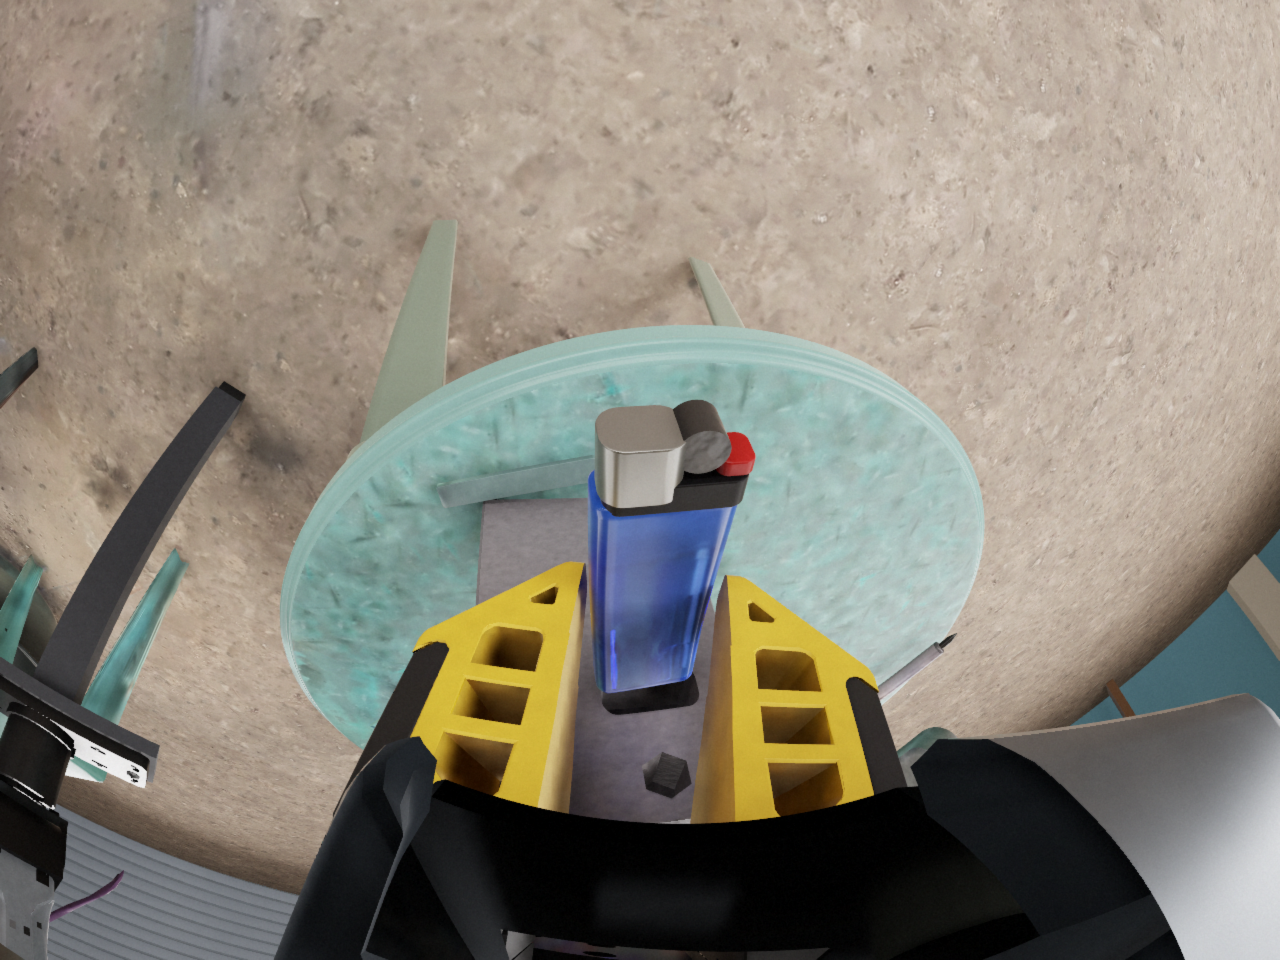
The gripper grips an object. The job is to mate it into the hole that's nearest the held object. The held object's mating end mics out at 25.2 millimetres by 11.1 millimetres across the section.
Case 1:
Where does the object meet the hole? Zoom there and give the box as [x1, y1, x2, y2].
[440, 400, 920, 880]
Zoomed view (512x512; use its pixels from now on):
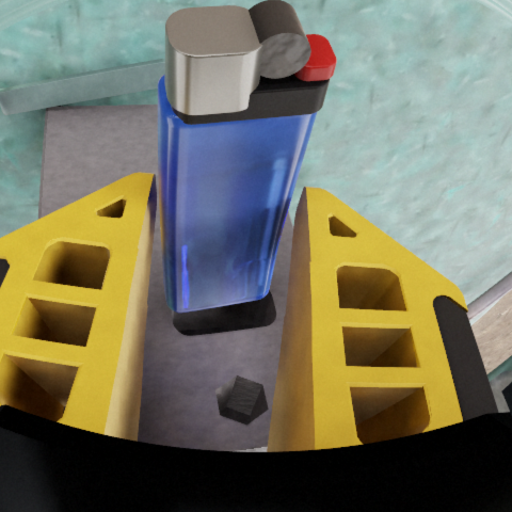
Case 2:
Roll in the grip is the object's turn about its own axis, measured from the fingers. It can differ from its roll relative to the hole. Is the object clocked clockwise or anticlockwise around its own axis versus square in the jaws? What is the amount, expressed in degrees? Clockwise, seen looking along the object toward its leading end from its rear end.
anticlockwise, 14°
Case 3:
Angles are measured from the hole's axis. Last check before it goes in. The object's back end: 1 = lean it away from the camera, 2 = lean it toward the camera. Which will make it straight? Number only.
1
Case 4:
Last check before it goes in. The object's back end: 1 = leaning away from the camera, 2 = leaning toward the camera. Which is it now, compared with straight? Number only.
2
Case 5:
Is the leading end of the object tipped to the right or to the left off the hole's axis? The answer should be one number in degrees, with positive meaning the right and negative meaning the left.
1
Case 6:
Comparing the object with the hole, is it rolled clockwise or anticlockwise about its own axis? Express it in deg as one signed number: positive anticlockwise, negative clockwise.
1
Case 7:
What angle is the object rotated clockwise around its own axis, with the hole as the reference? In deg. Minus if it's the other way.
-1
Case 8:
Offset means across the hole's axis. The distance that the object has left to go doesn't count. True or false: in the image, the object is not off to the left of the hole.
False
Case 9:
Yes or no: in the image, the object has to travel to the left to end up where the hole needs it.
No
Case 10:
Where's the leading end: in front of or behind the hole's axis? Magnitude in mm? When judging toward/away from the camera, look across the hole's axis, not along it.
in front, 3.5 mm
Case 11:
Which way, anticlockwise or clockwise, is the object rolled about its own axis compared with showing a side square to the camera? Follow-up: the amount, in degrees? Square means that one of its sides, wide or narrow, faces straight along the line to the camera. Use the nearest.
anticlockwise, 18°
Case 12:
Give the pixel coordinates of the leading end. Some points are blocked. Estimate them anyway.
(216,288)
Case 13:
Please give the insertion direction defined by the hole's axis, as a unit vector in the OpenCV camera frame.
[-0.10, 0.79, 0.61]
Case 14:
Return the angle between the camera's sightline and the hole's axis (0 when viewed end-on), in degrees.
32°
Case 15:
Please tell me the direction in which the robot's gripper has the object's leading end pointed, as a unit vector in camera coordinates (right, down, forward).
[-0.06, 0.71, 0.70]
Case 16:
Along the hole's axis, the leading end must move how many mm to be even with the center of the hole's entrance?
15.1 mm
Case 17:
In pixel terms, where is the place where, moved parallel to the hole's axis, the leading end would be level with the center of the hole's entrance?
(210,319)
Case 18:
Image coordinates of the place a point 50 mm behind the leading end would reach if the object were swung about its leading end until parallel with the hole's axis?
(245,134)
